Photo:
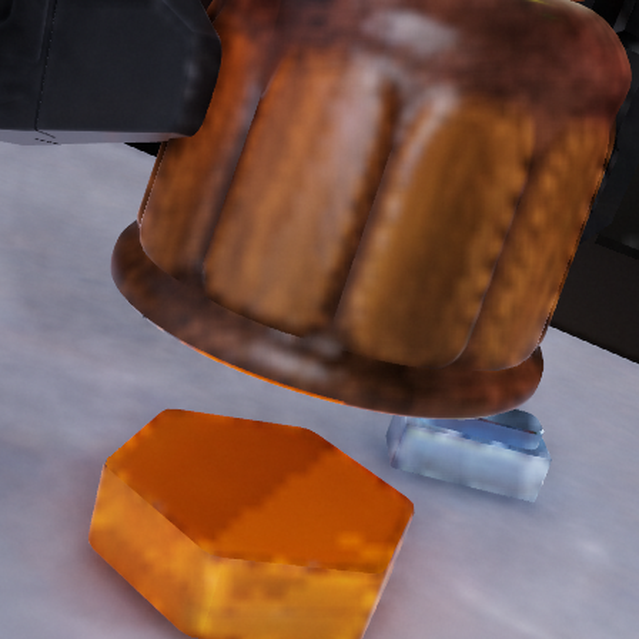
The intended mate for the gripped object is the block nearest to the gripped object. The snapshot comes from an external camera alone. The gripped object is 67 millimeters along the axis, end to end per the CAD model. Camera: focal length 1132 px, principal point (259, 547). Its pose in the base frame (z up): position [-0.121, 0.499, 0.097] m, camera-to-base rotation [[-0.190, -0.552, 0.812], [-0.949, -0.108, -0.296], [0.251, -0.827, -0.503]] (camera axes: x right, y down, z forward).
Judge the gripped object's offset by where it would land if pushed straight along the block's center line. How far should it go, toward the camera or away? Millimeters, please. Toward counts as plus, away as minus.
-3.2 mm
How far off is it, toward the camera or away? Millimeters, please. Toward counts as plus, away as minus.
+3.2 mm
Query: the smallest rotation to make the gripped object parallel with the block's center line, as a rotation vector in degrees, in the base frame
[-1, 0, 0]
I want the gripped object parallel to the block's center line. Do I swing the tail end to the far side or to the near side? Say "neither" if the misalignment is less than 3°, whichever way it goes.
neither
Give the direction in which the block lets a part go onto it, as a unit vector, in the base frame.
[0.00, 0.00, -1.00]
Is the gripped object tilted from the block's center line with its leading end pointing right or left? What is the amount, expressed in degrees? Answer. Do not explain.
0.7° left
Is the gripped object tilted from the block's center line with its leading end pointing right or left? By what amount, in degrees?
0.7° left
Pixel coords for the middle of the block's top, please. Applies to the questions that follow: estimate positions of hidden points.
(266, 482)
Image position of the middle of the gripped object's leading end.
(326, 320)
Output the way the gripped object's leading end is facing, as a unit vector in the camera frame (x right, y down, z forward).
[-0.26, 0.82, 0.50]
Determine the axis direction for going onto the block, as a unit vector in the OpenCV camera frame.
[-0.25, 0.83, 0.50]
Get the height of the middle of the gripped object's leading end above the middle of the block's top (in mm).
29.3
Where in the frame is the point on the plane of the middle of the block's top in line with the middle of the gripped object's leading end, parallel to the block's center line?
(273, 494)
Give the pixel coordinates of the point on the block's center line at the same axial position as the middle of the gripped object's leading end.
(317, 310)
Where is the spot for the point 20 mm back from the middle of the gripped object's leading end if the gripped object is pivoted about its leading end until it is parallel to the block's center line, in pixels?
(367, 182)
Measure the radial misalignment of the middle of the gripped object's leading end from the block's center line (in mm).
3.6
